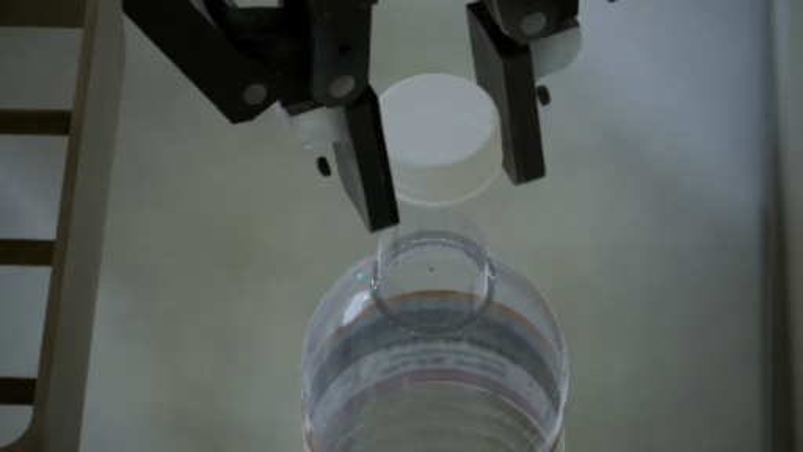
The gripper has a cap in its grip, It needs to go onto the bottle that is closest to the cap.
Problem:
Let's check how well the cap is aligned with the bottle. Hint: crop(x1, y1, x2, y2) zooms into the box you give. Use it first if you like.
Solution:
crop(270, 0, 660, 390)
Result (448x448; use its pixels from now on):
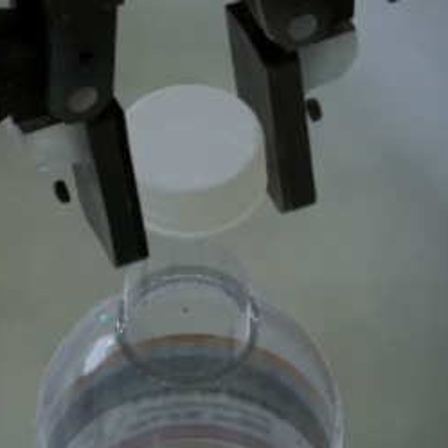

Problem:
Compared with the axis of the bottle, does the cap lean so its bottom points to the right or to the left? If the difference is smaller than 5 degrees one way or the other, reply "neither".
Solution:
neither

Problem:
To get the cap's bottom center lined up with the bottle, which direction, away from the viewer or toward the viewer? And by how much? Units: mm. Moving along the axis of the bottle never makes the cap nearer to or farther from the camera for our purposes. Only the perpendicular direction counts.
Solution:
0 mm

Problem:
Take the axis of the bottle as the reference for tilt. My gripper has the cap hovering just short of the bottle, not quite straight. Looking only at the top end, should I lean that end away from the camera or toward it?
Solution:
Toward the camera.

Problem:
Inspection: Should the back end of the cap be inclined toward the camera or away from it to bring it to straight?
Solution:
The back end should be inclined 3° toward the camera.

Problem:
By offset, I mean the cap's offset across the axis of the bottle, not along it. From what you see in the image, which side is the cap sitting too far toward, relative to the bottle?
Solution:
The right

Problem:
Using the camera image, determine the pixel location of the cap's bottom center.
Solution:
(190, 181)

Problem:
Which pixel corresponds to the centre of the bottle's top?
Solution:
(187, 320)

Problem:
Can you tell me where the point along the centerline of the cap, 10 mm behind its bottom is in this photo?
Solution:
(189, 145)

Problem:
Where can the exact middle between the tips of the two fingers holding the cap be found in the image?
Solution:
(198, 213)

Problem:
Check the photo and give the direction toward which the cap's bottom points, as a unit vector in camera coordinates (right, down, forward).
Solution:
[0.03, 0.65, 0.76]

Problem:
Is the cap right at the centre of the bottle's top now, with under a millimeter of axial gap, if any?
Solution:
No

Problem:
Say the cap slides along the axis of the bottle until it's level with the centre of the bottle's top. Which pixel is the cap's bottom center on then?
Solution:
(191, 319)

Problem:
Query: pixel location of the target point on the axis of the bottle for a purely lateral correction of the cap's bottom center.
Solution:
(186, 182)
